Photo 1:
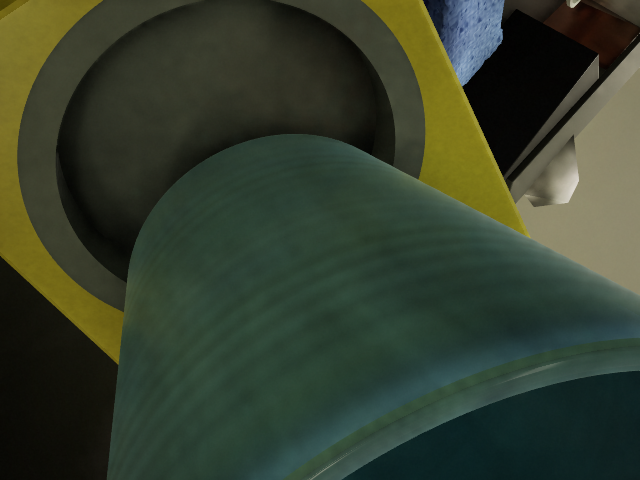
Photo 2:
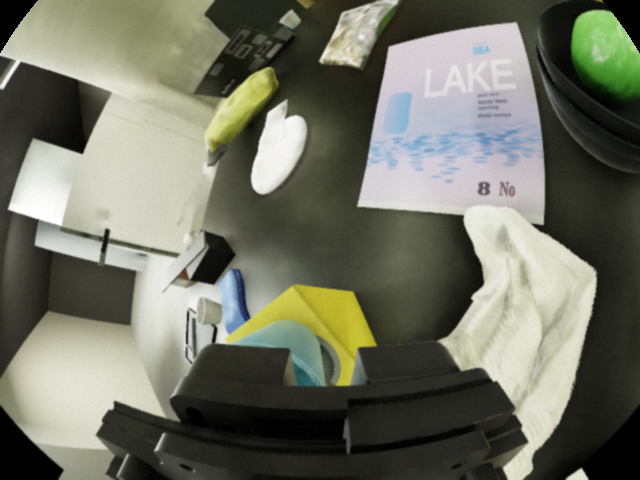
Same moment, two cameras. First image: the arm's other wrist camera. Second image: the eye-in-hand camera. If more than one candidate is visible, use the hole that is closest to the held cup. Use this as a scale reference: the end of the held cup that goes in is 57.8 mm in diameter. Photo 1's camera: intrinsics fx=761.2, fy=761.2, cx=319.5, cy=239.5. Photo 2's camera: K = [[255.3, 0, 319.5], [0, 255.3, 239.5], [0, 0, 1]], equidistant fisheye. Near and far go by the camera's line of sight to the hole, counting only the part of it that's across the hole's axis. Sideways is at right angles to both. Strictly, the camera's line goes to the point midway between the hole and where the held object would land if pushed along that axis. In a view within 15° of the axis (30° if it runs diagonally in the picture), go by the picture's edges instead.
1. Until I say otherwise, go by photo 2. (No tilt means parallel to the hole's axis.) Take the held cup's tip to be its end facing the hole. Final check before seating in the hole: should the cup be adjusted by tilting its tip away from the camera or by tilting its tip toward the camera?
It should be adjusted by tilting its tip 6.1° away from the camera.
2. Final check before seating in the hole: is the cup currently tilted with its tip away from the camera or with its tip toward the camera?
It is tilted with its tip 6.1° toward the camera.
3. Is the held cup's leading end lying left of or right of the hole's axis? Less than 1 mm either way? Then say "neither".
left
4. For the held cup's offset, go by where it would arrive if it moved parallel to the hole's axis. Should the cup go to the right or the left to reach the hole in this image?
The right
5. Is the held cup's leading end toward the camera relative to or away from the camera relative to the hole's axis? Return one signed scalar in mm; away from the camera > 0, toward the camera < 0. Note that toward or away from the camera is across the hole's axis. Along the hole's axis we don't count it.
-14.4
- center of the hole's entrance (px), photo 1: (234, 168)
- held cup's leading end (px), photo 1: (277, 271)
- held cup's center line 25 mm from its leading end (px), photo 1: (319, 346)
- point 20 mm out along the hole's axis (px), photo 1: (256, 228)
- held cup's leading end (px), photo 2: (288, 349)
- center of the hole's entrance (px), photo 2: (301, 368)
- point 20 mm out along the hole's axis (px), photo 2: (297, 377)
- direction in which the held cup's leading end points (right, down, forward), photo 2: [0.10, 0.00, 1.00]
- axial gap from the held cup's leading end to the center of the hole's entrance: 3.0 mm
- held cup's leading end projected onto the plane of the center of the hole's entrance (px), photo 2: (289, 347)
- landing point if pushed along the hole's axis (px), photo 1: (274, 262)
